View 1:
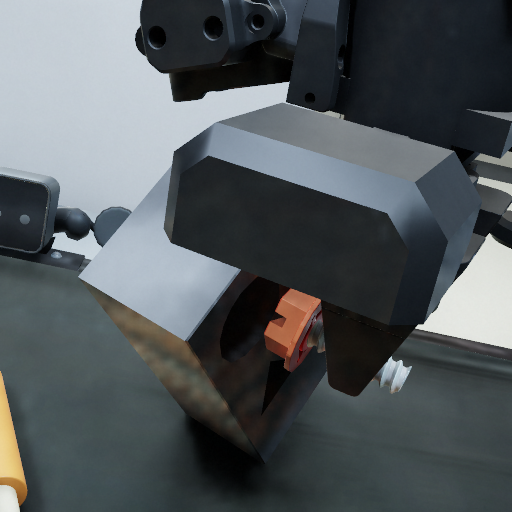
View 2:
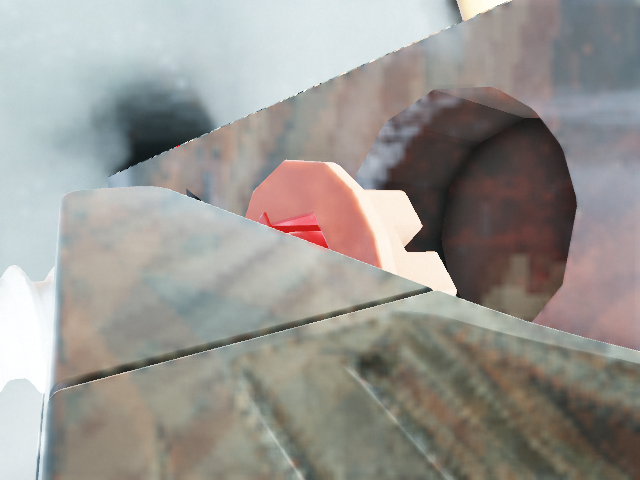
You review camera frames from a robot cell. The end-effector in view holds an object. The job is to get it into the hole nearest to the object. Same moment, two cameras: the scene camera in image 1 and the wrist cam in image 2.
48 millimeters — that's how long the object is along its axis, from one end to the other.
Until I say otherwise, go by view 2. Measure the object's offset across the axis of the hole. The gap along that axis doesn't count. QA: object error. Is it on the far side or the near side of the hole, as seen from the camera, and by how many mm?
Far side, 5.2 mm

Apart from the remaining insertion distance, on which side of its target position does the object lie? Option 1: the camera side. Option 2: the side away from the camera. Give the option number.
2

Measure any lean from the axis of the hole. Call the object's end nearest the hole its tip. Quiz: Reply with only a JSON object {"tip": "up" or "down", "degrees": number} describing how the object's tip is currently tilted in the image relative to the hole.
{"tip": "up", "degrees": 3}

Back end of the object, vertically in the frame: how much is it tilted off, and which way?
3°, down

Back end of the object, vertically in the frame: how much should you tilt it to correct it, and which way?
3°, up

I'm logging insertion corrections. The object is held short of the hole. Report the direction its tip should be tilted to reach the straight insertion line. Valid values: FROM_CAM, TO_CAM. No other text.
FROM_CAM

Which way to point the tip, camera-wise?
Away from the camera.

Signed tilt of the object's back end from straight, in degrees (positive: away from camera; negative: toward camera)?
+9°

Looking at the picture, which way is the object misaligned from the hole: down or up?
Down

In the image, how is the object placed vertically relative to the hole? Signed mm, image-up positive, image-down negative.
-9.3 mm
